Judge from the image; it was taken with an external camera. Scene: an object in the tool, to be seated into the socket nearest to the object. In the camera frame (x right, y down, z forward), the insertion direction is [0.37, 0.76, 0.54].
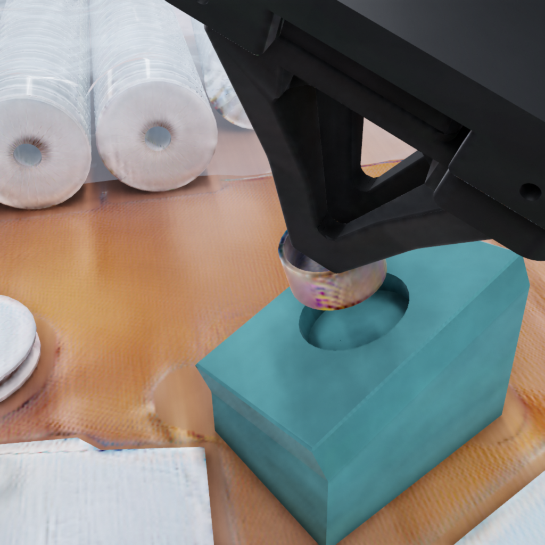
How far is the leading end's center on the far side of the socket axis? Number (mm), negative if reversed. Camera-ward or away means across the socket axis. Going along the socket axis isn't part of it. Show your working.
Leading end at (337, 274), socket at (352, 308)
Gap along the axis ≈ 11.6 mm
Pushed straight in, it lands at (351, 305)
Its miss has a component of 3.6 px away from the camera
Scale that way ≈ 2.2 px/mm
Offset = 3.6 / 2.2 = 1.6 mm
Answer: 1.6
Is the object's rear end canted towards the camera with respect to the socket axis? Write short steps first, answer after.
If it were straight, the object would be seen about 55° from end-on
It's seen about 47° from end-on
Its rear end leans 55 - 47 = 8° towards the camera, so its leading end points away from the camera
Answer: yes
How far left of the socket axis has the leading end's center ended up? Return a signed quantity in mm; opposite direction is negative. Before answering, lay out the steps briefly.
Leading end at (337, 274), socket at (352, 308)
Gap along the axis ≈ 11.6 mm
Pushed straight in, it lands at (351, 305)
Its miss has a component of 0.1 px left
Scale that way ≈ 3.6 px/mm
Offset = 0.1 / 3.6 = 0.0 mm
Answer: 0.0
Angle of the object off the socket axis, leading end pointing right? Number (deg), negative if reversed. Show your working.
Leading end at (337, 274)
10 mm back along its center line: (329, 247)
If it were straight, that would be at (325, 245)
The difference has a component of 3.2 px right
At about 3.82 px/mm, that's 3.2 / 3.82 = 0.8 mm
Its rear end leans asin(0.8 / 10) = 5° that way, so its leading end points left
Answer: -5
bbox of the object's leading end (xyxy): [290, 240, 386, 310]
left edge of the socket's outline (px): (299, 331)
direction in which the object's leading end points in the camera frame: [0.27, 0.71, 0.66]
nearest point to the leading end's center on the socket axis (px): (339, 277)
